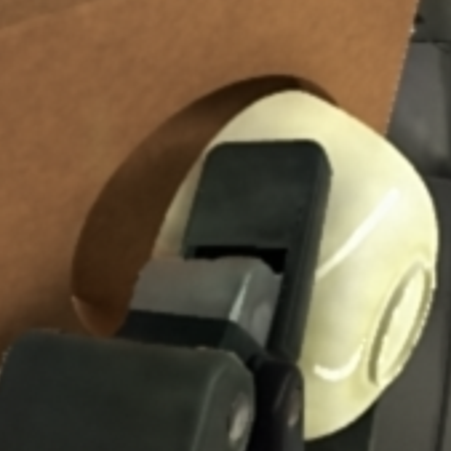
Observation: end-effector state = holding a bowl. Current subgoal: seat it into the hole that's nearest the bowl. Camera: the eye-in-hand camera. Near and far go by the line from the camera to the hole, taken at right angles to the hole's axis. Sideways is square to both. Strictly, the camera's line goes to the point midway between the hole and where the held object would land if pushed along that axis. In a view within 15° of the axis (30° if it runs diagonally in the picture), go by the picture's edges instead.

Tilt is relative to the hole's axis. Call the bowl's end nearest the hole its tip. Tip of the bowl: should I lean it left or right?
Right.
